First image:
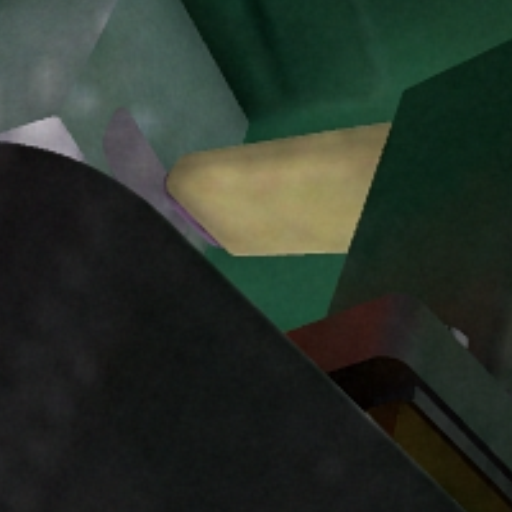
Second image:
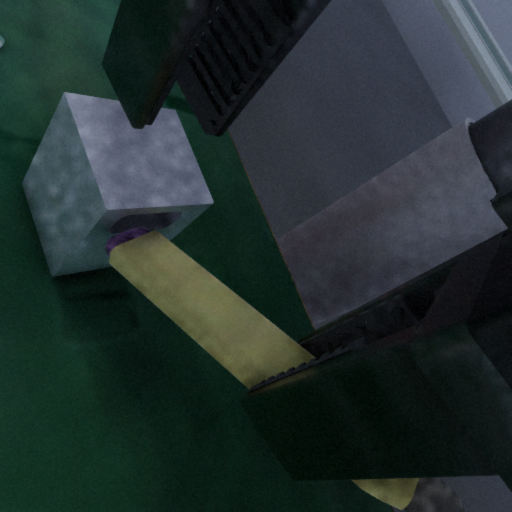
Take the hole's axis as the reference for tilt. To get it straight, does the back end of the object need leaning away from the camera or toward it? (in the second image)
Away from the camera
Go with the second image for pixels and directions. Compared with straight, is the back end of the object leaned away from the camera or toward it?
Toward the camera
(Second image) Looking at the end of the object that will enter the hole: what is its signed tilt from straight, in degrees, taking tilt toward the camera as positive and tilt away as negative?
-19°
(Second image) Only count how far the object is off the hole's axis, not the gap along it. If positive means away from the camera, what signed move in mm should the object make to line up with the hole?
+2 mm
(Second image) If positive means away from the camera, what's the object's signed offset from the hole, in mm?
-2 mm
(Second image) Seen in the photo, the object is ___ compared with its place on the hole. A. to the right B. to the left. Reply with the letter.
B
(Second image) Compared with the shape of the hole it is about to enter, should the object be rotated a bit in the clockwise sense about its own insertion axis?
Yes
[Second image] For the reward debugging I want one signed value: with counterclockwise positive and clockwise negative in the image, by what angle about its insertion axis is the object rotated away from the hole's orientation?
5°
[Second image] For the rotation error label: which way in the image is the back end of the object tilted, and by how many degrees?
Right, 25°
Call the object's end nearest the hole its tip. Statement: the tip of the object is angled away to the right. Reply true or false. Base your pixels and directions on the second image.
false
